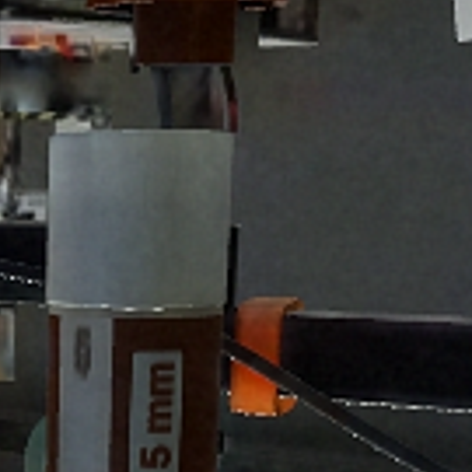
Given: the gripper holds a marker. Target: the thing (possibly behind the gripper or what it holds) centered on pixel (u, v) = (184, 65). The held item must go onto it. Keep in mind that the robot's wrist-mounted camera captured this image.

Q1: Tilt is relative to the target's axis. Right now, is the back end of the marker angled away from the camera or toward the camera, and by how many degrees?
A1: Toward the camera, 2.9 degrees
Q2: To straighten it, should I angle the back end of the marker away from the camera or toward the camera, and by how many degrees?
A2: Away from the camera, 2.9 degrees
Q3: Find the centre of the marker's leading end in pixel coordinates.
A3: x=140, y=133
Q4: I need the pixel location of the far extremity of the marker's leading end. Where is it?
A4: x=141, y=137
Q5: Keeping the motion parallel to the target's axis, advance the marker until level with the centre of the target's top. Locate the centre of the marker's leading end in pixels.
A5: x=142, y=67
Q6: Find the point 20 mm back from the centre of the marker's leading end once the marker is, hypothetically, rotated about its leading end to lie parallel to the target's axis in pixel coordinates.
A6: x=134, y=337
